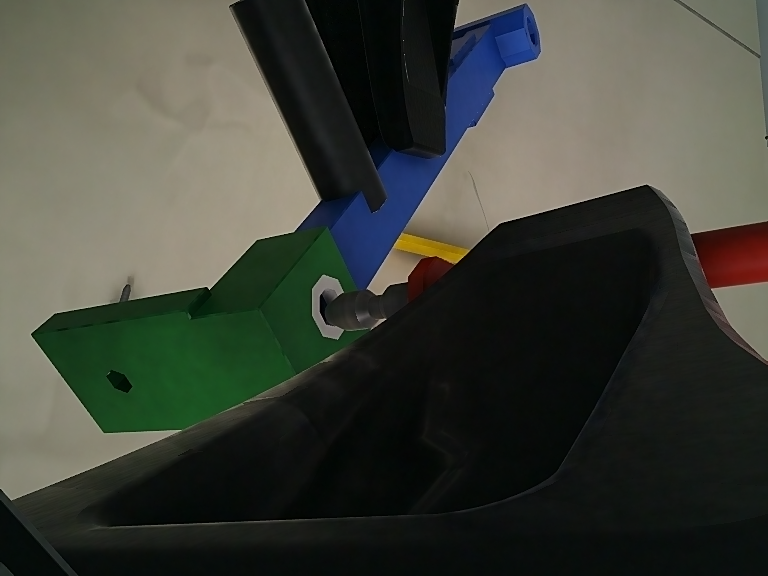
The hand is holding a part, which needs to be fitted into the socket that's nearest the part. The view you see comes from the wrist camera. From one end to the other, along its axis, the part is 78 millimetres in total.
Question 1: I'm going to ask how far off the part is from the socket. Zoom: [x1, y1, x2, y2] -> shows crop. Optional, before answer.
[160, 180, 430, 450]
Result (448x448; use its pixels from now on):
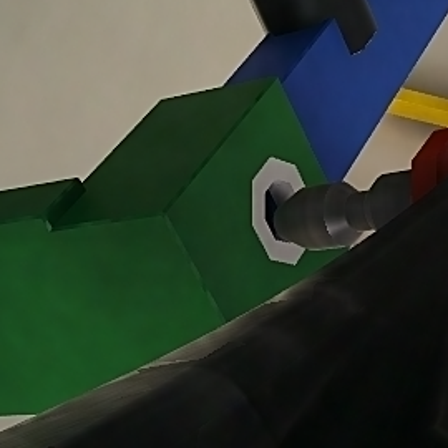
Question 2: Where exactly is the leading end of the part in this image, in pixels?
[282, 222]
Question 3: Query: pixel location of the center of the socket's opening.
[282, 211]
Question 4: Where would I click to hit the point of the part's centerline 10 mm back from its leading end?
[366, 210]
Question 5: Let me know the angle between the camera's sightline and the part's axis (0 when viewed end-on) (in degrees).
49
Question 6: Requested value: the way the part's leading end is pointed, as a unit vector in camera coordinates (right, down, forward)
[-0.80, 0.13, 0.59]
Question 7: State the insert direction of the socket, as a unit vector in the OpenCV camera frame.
[-0.86, 0.12, 0.50]
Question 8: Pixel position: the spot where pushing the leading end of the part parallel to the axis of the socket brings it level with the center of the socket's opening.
[215, 231]
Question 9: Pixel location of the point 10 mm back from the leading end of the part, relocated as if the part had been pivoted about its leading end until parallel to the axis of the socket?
[373, 210]
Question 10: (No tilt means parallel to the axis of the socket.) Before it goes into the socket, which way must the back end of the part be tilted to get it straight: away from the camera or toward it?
The back end must be tilted 6° away from the camera.
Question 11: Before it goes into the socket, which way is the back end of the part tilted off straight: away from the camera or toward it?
The back end is tilted 6° toward the camera.
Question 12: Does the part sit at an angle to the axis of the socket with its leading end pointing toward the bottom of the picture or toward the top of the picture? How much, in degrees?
1 degree down
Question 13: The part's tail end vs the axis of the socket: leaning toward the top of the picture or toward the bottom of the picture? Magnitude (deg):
1 degree up
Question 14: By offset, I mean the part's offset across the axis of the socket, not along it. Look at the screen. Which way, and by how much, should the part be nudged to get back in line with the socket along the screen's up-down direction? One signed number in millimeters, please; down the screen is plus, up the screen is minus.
-1.1 mm
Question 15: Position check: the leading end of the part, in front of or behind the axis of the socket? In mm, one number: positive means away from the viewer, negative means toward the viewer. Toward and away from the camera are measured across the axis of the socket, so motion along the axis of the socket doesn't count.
-11.9
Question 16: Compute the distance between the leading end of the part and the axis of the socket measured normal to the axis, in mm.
12.0
